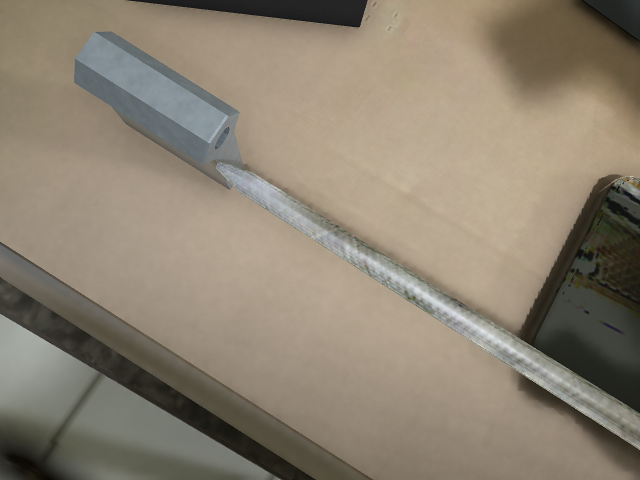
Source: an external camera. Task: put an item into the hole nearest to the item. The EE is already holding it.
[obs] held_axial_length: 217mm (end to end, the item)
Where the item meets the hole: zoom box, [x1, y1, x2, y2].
[140, 70, 320, 250]
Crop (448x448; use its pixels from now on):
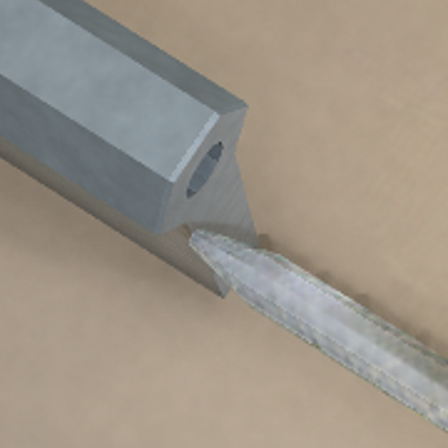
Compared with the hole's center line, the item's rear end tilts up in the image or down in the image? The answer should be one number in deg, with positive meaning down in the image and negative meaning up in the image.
-1
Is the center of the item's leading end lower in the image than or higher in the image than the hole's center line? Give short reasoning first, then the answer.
Leading end at [196, 238], hole at [204, 170]
Gap along the axis ≈ 3.0 mm
Pushed straight in, it lands at [169, 221]
Its miss has a component of 61.9 px down in the image
Scale that way ≈ 10.6 px/mm
Offset = 61.9 / 10.6 = 5.8 mm
Answer: Lower
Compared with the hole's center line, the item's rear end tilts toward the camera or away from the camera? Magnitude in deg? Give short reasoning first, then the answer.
If it were straight, the item would be seen about 77° from end-on
It's seen about 58° from end-on
Its rear end leans 77 - 58 = 19° toward the camera, so its leading end points away from the camera
Answer: Toward, 19°
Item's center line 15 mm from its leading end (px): [316, 313]
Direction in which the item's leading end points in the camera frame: [-0.78, -0.50, 0.38]
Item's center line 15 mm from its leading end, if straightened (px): [330, 322]
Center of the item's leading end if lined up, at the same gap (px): [231, 186]
